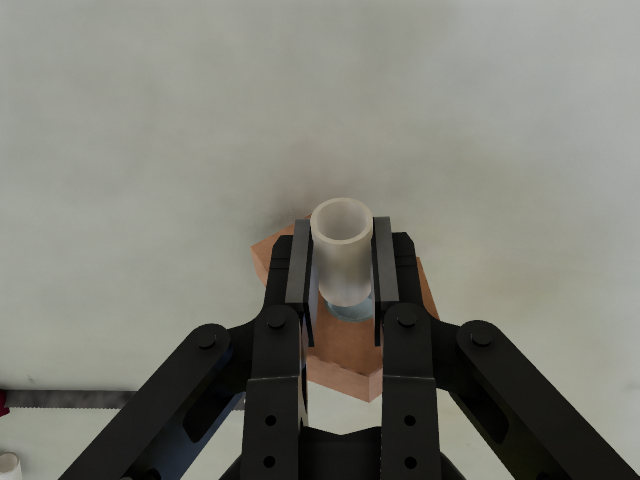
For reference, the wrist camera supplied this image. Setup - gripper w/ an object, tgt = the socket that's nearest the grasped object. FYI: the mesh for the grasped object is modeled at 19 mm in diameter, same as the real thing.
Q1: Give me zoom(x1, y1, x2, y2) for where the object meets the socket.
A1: zoom(270, 180, 480, 390)
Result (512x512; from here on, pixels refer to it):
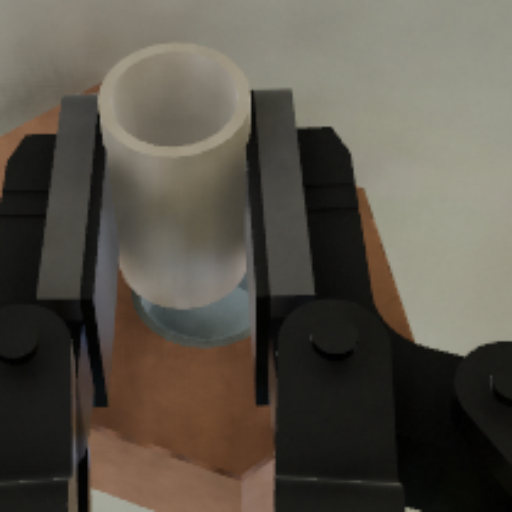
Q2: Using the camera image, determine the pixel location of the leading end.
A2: (183, 253)
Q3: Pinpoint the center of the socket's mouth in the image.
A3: (204, 287)
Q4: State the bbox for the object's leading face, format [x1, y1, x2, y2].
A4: [118, 200, 249, 309]
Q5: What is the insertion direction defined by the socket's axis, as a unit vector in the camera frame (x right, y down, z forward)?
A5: [0.07, 0.70, 0.71]
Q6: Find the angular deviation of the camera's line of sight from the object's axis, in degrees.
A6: 34.8°
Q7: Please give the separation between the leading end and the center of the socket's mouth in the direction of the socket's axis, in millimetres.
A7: 14.9 mm
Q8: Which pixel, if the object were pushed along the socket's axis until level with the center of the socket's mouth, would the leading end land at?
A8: (187, 315)
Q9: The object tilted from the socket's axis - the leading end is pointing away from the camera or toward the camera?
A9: away
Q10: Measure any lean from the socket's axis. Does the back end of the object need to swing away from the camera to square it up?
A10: Yes
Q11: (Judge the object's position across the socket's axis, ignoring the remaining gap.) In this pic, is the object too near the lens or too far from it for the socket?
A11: Too near
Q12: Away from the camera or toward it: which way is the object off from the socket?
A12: toward
